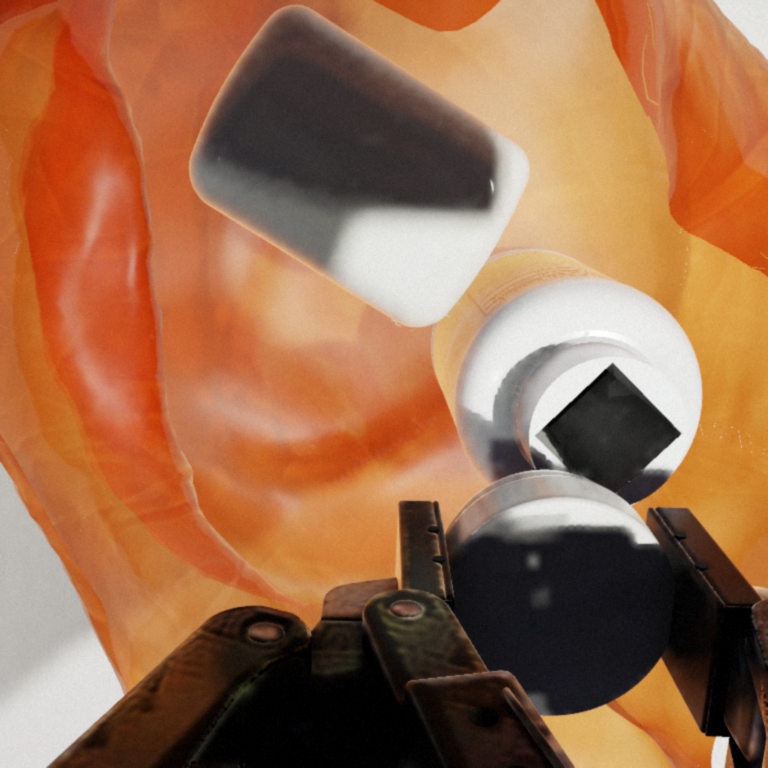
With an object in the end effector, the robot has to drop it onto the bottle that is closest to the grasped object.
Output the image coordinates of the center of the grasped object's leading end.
(539, 565)
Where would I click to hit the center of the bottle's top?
(608, 434)
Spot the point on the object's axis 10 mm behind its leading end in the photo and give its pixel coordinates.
(549, 591)
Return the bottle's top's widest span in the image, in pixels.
161
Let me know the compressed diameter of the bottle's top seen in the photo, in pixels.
148
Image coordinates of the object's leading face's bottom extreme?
(535, 655)
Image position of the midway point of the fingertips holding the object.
(537, 553)
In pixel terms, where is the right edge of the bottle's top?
(688, 433)
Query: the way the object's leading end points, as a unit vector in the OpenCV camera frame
[-0.01, -0.26, 0.97]
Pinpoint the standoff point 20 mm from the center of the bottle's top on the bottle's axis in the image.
(638, 468)
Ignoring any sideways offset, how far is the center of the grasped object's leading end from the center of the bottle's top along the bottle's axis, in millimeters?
23 mm
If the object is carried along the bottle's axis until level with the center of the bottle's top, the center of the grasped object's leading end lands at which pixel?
(517, 515)
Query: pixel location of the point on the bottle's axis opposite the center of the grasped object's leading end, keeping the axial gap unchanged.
(644, 474)
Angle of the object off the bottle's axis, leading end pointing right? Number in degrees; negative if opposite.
1
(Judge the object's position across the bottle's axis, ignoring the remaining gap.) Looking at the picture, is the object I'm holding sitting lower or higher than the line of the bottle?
lower
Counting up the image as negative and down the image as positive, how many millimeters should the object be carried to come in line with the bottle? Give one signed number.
-17 mm
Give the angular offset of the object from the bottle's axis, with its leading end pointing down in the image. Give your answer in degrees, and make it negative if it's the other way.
-1
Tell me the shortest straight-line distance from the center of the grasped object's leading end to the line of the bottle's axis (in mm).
25
